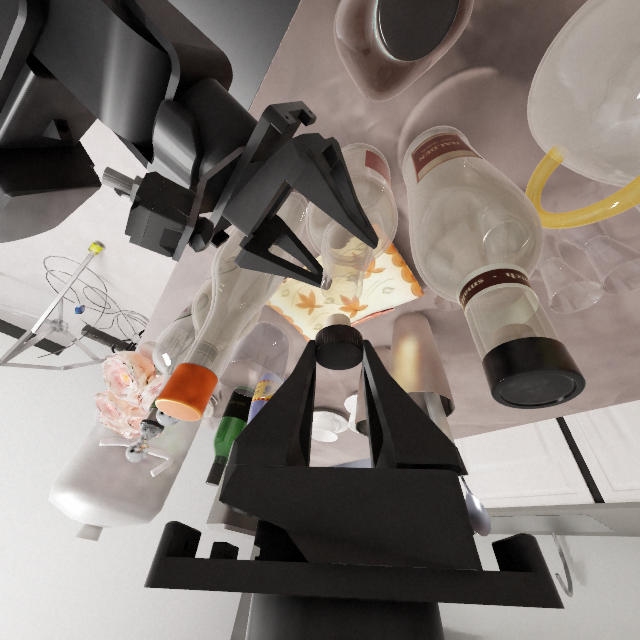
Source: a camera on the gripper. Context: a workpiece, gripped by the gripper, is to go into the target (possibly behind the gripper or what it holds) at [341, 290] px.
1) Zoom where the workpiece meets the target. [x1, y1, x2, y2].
[290, 260, 410, 380]
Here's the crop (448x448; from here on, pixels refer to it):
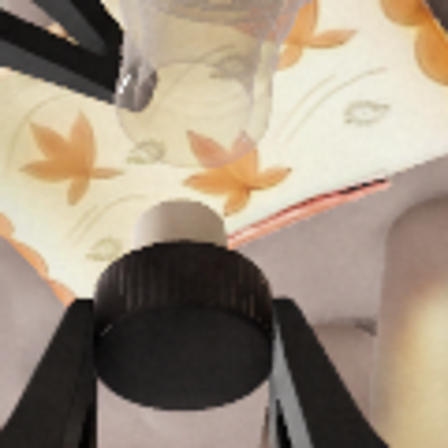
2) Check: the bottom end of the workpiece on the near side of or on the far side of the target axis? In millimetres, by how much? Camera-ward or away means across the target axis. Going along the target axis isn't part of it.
Near side, 3 mm
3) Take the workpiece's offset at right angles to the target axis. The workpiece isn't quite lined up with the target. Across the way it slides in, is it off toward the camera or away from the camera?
toward
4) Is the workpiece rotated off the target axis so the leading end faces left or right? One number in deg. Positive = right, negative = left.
-6.8
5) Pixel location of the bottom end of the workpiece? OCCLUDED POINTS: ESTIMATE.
[179, 228]
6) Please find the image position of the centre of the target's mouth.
[191, 113]
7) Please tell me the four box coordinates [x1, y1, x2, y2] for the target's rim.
[132, 64, 251, 157]
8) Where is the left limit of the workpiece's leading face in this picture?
[133, 225]
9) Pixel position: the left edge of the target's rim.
[132, 105]
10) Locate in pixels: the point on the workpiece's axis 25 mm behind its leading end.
[182, 350]
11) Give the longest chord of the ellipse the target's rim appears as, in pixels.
120 px
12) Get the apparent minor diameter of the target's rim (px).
92 px
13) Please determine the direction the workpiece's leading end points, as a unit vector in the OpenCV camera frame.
[0.03, -0.73, 0.68]
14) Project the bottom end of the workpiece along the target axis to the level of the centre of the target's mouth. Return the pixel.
[197, 101]
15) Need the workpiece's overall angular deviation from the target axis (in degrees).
6.8 degrees
